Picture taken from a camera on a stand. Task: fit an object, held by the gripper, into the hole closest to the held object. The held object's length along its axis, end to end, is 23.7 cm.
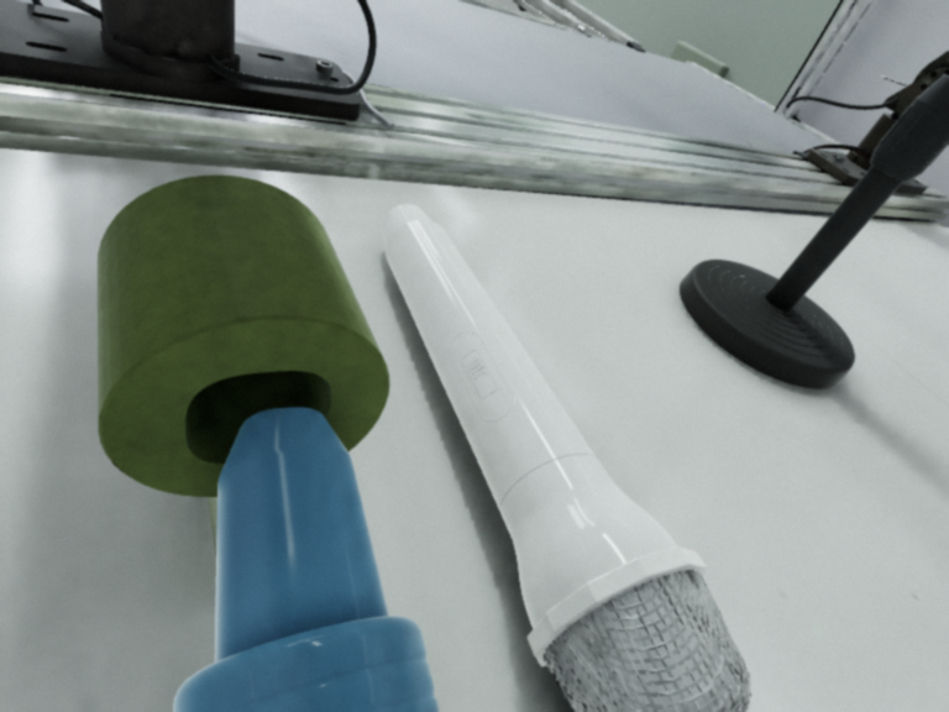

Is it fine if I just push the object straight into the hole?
Not yet. Swing the object's rear end 7° right and 8° to the near side, pivoting on its leading end. Shift the object 2.6 mm left. Then guide it straight in.
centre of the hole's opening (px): (262,419)
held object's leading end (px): (281,430)
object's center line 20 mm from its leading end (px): (293,544)
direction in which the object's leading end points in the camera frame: [-0.28, -0.81, 0.52]
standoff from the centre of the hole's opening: 3.3 mm
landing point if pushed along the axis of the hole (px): (277,416)
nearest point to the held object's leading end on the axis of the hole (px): (265,433)
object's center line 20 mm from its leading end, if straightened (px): (308,533)
